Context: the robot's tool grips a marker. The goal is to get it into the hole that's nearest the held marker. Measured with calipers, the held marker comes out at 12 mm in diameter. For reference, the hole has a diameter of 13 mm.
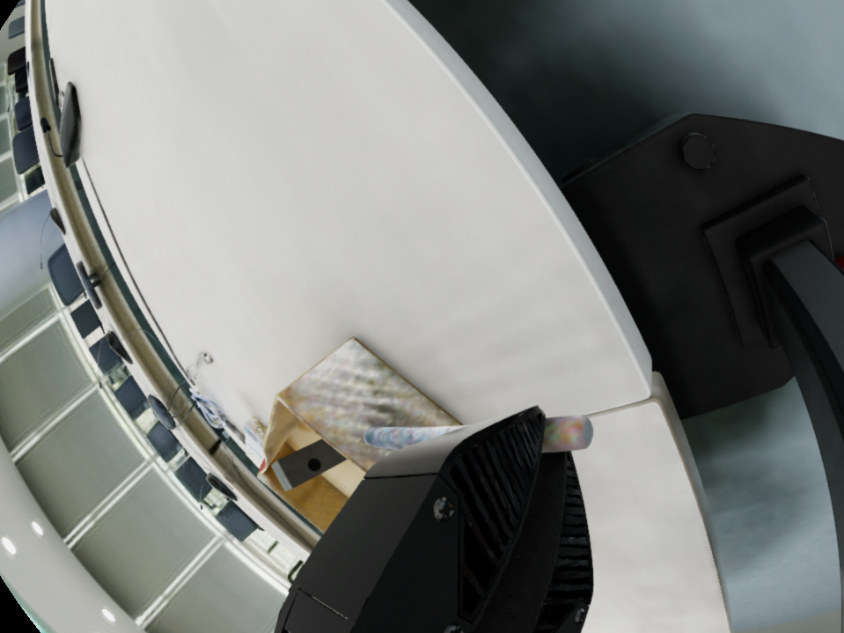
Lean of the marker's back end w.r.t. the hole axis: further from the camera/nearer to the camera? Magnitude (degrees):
nearer, 5.6°
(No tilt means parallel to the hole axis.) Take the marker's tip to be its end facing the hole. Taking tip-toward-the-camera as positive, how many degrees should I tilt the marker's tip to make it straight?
5.6 degrees
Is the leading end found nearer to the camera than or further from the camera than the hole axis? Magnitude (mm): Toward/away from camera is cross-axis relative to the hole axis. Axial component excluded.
nearer, 2.2 mm
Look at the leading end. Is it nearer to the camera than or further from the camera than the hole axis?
nearer
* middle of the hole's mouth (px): (314, 464)
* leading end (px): (370, 437)
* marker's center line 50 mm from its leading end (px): (412, 438)
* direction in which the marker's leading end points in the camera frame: [-0.57, 0.30, 0.76]
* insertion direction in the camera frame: [-0.55, 0.51, 0.67]
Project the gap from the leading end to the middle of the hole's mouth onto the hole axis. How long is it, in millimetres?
Unclear from this far: roughly 122 to 158 mm. A closer look would help.
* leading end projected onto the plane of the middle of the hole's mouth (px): (313, 466)
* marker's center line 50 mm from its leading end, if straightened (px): (410, 415)
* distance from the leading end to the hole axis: 2.4 mm
